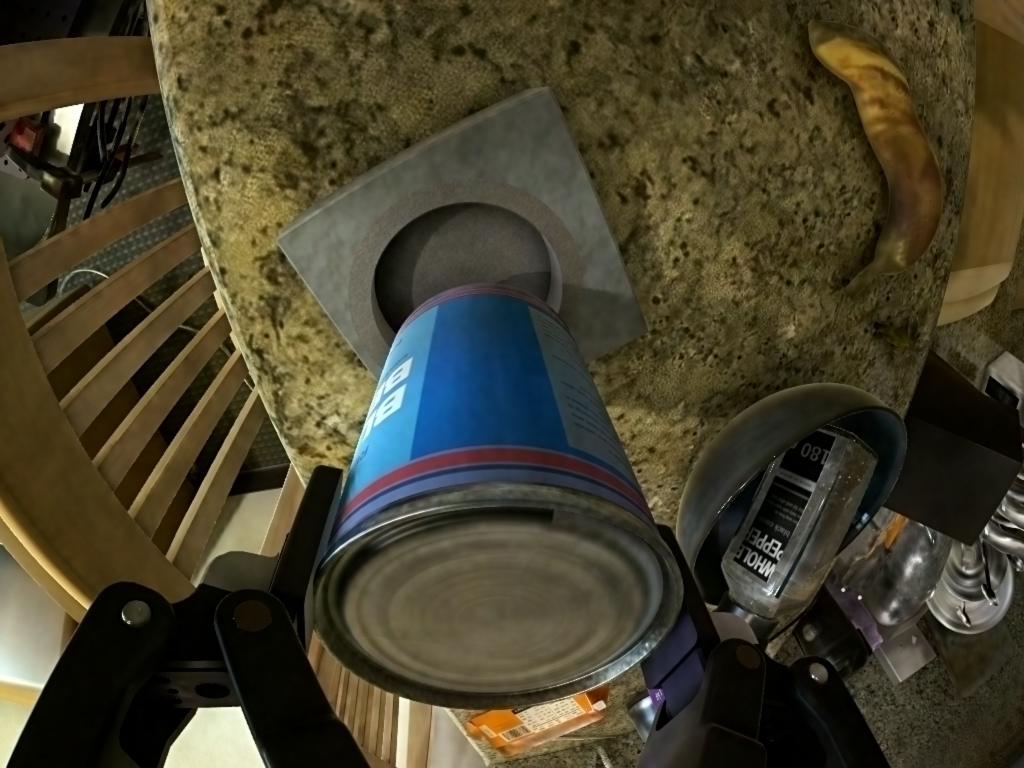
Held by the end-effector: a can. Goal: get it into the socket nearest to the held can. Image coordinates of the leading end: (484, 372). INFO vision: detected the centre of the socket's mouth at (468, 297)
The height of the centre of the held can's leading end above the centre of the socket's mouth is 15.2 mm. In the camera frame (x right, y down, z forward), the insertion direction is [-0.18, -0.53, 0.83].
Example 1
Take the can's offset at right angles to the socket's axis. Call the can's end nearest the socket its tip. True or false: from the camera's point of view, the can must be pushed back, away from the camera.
False
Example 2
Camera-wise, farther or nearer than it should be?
Farther
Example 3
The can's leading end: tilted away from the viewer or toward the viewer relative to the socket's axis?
away
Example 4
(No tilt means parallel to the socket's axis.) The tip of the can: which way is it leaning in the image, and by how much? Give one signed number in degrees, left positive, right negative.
-5°
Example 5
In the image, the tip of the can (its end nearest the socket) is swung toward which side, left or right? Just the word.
right
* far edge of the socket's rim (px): (488, 376)
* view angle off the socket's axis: 23 degrees
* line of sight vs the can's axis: 27 degrees
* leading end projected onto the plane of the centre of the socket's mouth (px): (479, 353)
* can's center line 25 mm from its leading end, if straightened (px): (493, 410)
